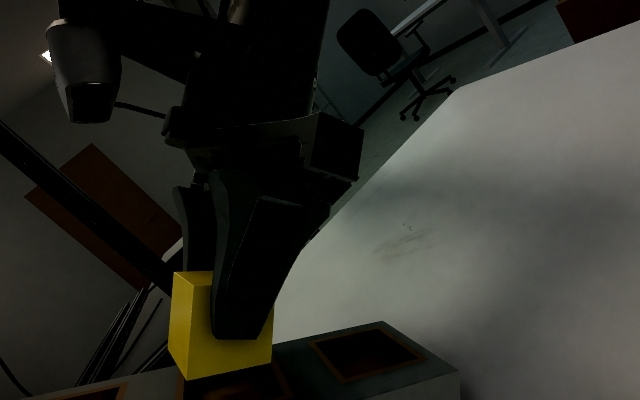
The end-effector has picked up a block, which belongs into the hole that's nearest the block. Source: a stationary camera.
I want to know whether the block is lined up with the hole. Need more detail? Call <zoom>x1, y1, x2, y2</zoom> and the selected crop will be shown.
<zoom>60, 130, 330, 400</zoom>
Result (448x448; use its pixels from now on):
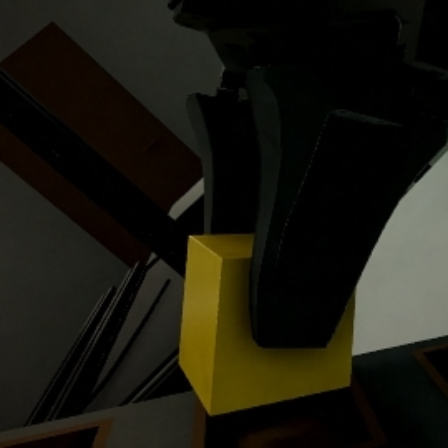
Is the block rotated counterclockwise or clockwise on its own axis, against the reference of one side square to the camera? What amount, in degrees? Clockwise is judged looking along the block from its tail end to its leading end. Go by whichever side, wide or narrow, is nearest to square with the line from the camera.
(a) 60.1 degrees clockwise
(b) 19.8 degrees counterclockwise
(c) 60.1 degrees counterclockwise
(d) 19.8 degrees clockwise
b
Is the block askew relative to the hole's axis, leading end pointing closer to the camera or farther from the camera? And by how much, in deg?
3.1 degrees closer
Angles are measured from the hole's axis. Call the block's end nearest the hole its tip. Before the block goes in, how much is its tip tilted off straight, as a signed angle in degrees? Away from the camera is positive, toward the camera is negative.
-3.1°
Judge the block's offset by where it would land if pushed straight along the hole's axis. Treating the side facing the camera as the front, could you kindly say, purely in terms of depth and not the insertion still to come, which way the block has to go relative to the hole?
Toward the front
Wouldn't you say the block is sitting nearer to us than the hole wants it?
No
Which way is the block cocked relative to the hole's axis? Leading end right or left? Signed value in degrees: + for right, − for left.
-7.7
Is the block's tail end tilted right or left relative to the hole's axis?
right
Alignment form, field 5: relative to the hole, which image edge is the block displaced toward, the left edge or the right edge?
Left edge
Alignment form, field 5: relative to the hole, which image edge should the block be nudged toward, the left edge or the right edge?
Right edge
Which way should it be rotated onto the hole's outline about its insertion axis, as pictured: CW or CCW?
CW
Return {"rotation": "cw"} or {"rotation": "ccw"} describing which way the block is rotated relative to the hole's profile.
{"rotation": "ccw"}
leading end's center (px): (261, 374)
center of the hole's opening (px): (283, 419)
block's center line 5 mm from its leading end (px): (263, 358)
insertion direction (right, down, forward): [0.06, 1.00, 0.03]
